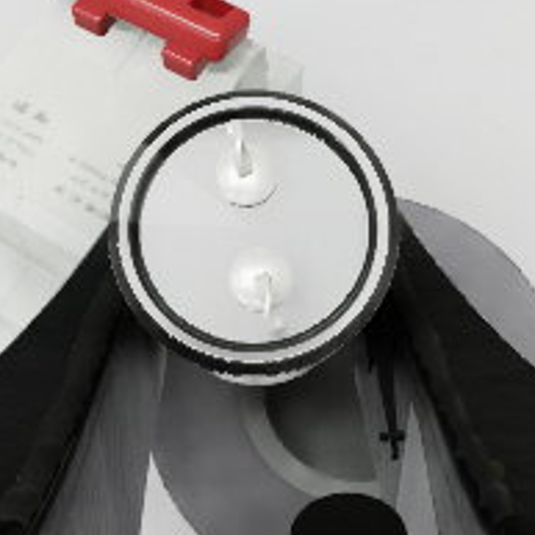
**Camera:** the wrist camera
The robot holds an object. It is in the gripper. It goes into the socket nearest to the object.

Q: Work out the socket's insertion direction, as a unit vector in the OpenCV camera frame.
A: [0.04, 0.49, 0.87]
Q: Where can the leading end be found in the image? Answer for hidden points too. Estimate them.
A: [257, 286]
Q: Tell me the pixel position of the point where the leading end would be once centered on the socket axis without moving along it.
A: [372, 354]
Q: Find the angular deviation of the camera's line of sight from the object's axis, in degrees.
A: 7 deg
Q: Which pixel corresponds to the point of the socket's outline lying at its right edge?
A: [455, 397]
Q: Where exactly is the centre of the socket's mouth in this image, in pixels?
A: [359, 386]
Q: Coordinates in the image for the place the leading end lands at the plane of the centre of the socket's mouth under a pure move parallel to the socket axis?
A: [259, 326]
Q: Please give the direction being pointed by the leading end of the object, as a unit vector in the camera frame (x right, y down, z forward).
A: [0.03, 0.29, 0.96]
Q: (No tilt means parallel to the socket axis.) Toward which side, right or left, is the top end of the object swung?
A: right
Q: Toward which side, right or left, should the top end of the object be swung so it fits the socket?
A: left
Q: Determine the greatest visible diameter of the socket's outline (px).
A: 193 px
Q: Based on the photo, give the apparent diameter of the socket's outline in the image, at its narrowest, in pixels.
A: 185 px
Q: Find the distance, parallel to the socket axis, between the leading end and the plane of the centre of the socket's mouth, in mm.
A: Hard to tell when looking along the axis: probably 11 to 27 mm. A side view would settle it.
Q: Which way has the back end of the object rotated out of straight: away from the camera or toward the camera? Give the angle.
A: Toward the camera, 12°
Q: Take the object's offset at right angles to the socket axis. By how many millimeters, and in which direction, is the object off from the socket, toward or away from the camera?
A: 8 mm away from the camera
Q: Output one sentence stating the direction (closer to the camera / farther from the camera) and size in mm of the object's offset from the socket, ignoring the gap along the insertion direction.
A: The object is 8 mm farther from the camera.
